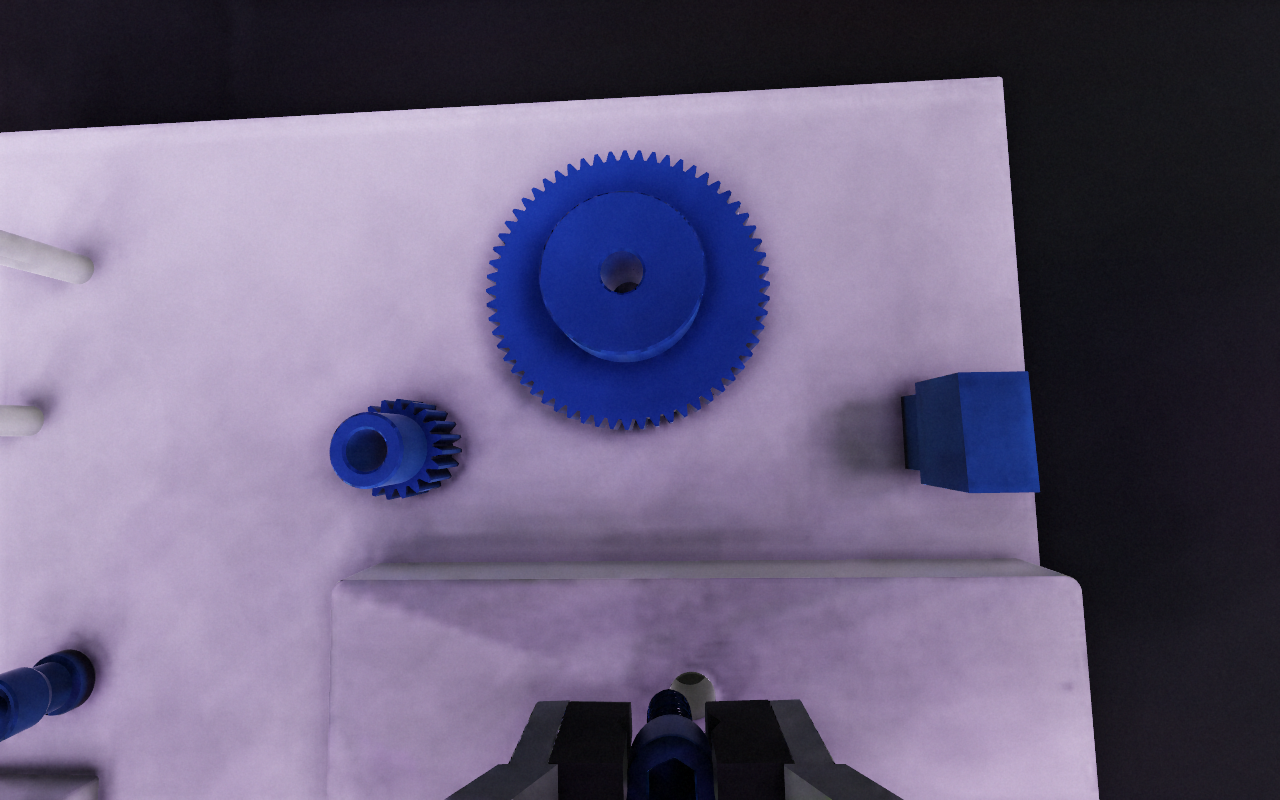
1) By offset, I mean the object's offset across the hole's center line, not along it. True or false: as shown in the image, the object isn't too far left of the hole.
False

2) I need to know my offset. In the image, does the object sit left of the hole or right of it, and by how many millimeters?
Left of it, 4.6 mm

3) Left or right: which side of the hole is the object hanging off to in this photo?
left

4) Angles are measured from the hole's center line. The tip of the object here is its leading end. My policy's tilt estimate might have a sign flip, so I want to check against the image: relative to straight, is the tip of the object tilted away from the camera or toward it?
The tip is tilted away from the camera.

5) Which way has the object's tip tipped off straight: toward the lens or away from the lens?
Away from the lens, by 9.3°.

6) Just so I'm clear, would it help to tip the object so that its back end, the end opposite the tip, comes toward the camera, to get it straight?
No
